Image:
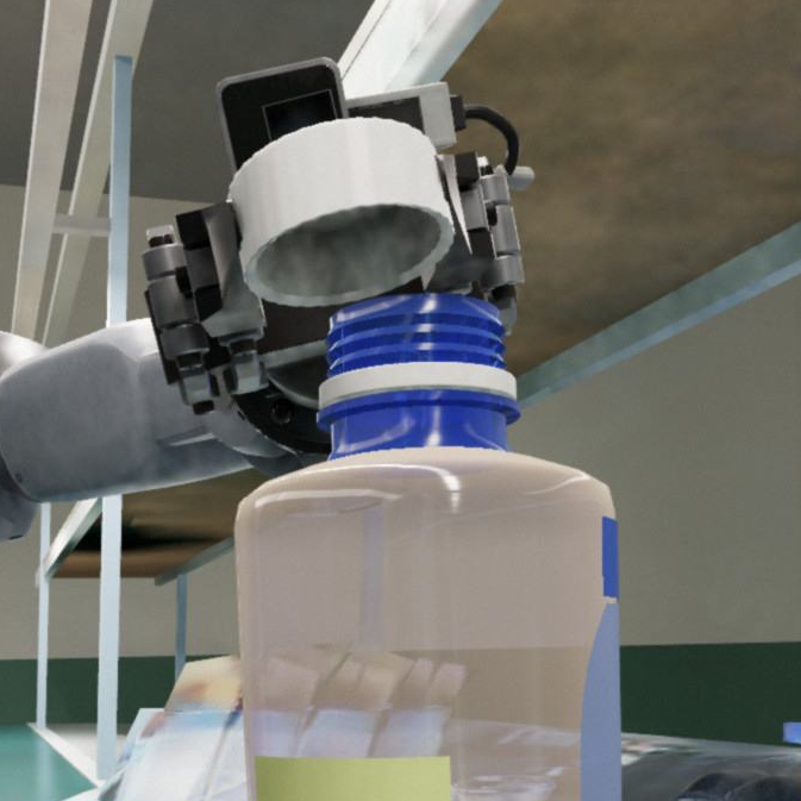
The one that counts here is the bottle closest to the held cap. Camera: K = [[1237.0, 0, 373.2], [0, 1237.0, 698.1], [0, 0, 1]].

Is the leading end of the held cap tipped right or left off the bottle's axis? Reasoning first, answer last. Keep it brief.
Leading end at (349, 259)
10 mm back along its center line: (337, 204)
If it were straight, that would be at (348, 200)
The difference has a component of 11.0 px left
At about 5.83 px/mm, that's 11.0 / 5.83 = 1.9 mm
Its top leans asin(1.9 / 10) = 11° that way, so its leading end points right
So: right

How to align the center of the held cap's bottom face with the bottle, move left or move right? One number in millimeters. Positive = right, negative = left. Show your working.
Leading end at (349, 259), bottle at (414, 318)
Gap along the axis ≈ 8.5 mm
Pushed straight on, it lands at (351, 309)
Its miss has a component of 63.4 px left
Scale that way ≈ 5.75 px/mm
Offset = 63.4 / 5.75 = 11.0 mm
So: 11.0

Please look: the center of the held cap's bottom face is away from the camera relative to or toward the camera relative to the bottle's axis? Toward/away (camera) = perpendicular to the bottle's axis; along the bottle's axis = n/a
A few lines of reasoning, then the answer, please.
Leading end at (349, 259), bottle at (414, 318)
Gap along the axis ≈ 8.5 mm
Pushed straight on, it lands at (351, 309)
Its miss has a component of 10.9 px toward the camera
Scale that way ≈ 1.63 px/mm
Offset = 10.9 / 1.63 = 6.7 mm
So: toward

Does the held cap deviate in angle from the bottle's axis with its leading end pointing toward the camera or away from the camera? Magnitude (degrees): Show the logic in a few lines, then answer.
Leading end at (349, 259)
10 mm back along its center line: (337, 204)
If it were straight, that would be at (348, 200)
The difference has a component of 2.2 px away from the camera
At about 2.2 px/mm, that's 2.2 / 2.2 = 1.0 mm
Its top leans asin(1.0 / 10) = 6° that way, so its leading end points toward the camera
So: toward, 6°

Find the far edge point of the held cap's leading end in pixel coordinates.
(355, 301)

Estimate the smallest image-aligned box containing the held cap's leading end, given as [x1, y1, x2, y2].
[243, 203, 454, 307]

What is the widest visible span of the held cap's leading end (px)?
216 px

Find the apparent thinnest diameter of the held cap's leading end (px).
92 px

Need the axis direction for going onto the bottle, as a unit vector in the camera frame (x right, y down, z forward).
[0.03, 1.00, 0.03]

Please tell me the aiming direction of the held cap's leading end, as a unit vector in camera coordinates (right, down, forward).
[0.21, 0.97, -0.08]

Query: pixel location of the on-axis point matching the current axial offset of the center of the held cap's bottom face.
(413, 269)
